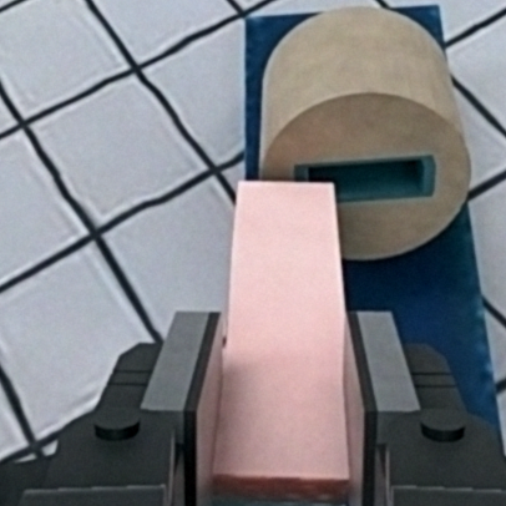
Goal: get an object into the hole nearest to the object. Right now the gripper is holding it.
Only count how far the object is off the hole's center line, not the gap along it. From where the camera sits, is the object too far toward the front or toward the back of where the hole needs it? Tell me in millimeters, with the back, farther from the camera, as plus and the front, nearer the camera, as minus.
-1 mm

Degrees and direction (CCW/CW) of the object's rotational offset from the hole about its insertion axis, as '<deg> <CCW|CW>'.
5.5 CW

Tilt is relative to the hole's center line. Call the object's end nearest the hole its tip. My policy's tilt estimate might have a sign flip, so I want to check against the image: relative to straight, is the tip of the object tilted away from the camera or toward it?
The tip is tilted away from the camera.

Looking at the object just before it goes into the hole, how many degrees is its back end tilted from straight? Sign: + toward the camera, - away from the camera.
+2.6°

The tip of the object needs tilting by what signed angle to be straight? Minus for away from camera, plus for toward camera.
+2.6°

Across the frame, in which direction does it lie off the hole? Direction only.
left

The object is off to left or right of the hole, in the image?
Left
